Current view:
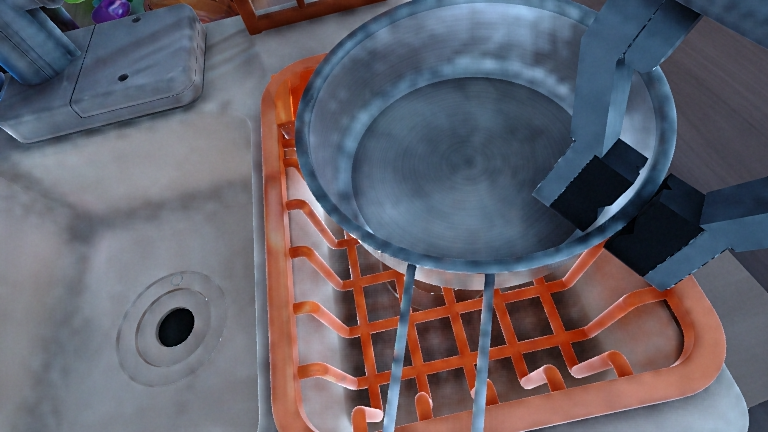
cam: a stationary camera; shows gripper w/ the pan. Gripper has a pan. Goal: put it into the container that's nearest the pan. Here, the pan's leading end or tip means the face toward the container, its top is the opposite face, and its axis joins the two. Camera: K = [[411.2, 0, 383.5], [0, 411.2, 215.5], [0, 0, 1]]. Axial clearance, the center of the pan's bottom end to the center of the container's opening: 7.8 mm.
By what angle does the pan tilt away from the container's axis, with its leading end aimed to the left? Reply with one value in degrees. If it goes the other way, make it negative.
-1
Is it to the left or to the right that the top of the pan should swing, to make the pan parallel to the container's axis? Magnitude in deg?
1° right
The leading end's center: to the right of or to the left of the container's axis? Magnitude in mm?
11 mm right
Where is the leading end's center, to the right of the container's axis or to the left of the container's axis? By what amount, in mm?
11 mm right
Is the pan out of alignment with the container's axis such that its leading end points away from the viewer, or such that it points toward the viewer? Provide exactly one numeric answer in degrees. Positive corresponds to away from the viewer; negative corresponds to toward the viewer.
1
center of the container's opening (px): (433, 178)
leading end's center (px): (467, 163)
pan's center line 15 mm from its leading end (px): (468, 134)
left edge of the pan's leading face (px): (341, 166)
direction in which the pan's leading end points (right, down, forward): [0.15, 0.48, 0.87]
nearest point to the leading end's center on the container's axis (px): (432, 164)
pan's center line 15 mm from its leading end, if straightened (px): (469, 133)
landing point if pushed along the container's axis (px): (466, 177)
